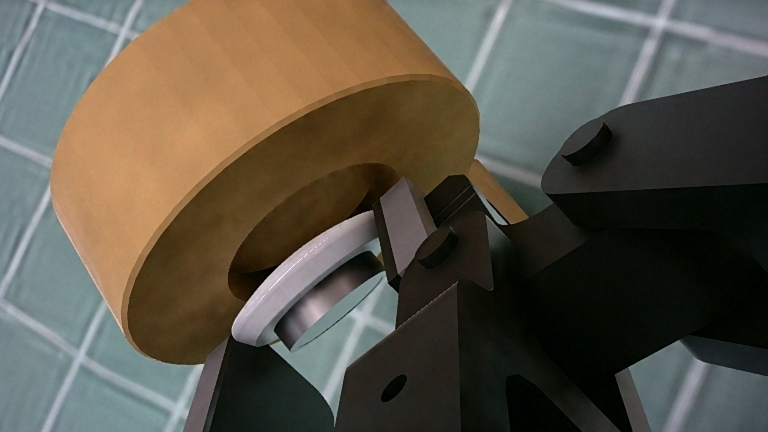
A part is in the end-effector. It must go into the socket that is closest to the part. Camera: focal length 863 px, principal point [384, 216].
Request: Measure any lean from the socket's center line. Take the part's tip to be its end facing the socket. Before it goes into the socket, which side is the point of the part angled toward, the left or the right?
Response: It's angled toward the left.
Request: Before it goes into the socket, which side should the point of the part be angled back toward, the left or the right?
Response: It should be angled back toward the right.
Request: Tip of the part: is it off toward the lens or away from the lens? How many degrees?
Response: Toward the lens, 13.6°
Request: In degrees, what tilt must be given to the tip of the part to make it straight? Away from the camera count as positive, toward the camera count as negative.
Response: +13.6°
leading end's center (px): [295, 258]
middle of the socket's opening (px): [317, 236]
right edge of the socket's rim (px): [399, 177]
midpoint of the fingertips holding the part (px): [352, 323]
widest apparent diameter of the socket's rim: 204 px
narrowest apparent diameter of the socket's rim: 88 px
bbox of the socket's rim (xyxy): [228, 163, 400, 302]
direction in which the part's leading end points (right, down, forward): [-0.64, -0.75, 0.17]
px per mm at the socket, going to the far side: 2.8
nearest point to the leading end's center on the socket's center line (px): [322, 242]
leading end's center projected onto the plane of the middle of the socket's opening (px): [291, 252]
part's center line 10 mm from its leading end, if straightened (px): [330, 307]
